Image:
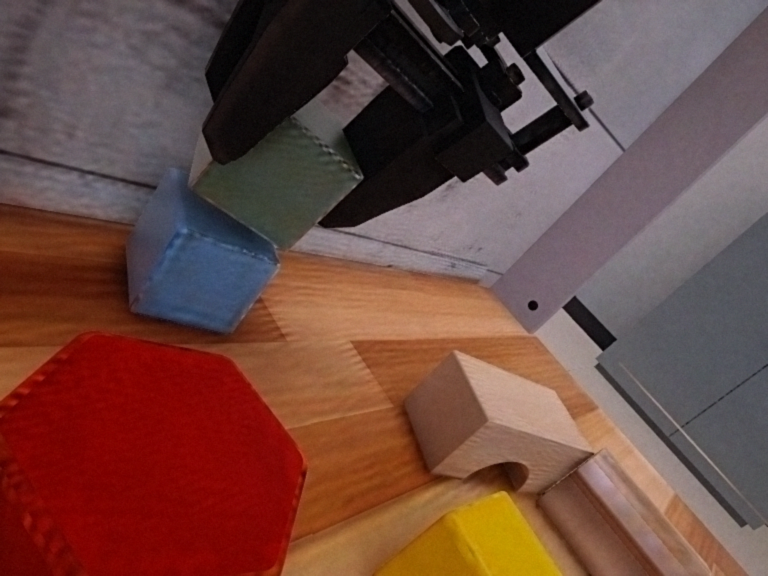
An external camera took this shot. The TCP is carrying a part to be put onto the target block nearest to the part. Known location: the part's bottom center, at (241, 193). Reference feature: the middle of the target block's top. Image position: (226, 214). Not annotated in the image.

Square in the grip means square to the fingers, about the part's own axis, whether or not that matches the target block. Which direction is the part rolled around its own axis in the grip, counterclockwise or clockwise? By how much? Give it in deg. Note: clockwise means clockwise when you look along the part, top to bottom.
clockwise, 11.3 deg
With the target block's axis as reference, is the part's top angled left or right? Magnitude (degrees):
right, 8.3 deg
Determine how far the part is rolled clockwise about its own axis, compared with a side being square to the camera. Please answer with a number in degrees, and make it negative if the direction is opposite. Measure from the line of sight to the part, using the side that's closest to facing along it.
-18.3
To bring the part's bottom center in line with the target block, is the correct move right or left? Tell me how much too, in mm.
0.0 mm
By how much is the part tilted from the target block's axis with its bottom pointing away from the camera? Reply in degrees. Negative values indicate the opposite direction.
1.4
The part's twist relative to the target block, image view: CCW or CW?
CW
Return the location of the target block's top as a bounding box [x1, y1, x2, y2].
[169, 164, 284, 265]
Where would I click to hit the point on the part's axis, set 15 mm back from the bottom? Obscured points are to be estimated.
(277, 155)
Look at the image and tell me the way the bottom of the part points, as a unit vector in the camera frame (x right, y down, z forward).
[-0.72, 0.60, 0.35]
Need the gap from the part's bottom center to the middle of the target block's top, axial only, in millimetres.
7.6 mm
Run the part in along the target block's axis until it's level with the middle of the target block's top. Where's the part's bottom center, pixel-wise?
(227, 214)
